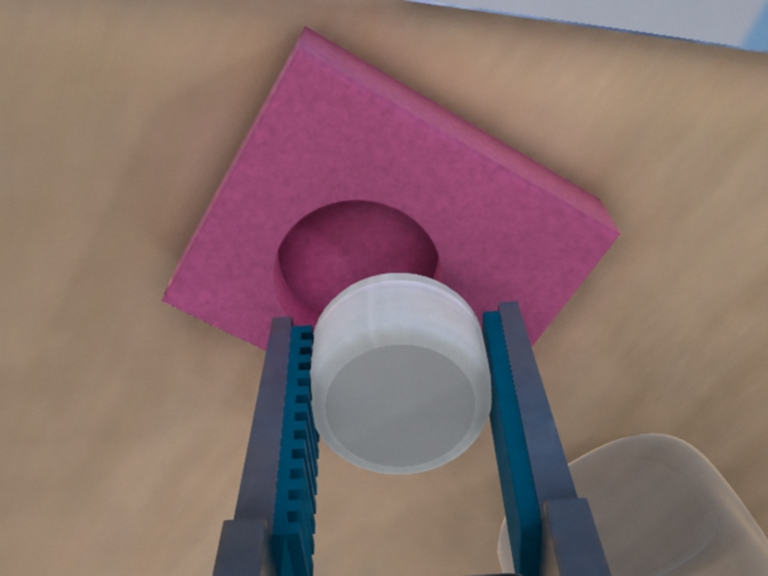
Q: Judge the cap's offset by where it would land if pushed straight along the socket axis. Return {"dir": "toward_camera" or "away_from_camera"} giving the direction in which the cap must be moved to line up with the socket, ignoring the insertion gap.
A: {"dir": "toward_camera"}
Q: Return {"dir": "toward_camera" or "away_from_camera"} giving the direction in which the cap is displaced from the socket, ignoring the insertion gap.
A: {"dir": "away_from_camera"}
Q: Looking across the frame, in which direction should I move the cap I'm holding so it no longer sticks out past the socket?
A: To the left.
